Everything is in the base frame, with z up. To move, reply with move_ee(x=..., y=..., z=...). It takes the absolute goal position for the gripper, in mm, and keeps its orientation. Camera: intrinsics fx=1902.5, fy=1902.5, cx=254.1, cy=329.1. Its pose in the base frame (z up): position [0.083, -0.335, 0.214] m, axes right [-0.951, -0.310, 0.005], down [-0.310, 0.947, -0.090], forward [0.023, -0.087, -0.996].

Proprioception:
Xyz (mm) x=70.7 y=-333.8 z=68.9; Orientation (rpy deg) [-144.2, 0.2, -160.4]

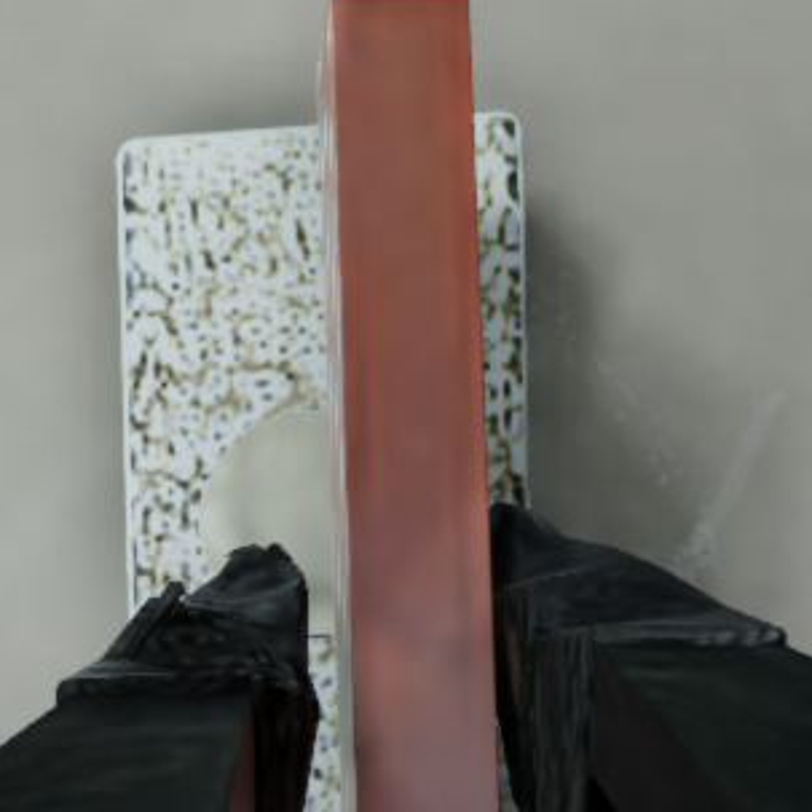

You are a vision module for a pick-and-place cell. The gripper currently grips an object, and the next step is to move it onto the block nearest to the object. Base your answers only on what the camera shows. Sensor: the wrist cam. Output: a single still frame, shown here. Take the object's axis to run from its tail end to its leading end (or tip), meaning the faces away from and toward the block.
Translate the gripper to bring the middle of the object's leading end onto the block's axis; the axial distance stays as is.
move_ee(x=75.4, y=-333.5, z=68.9)

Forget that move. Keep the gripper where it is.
move_ee(x=70.7, y=-333.8, z=68.9)

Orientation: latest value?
[-144.2, 0.2, -160.4]
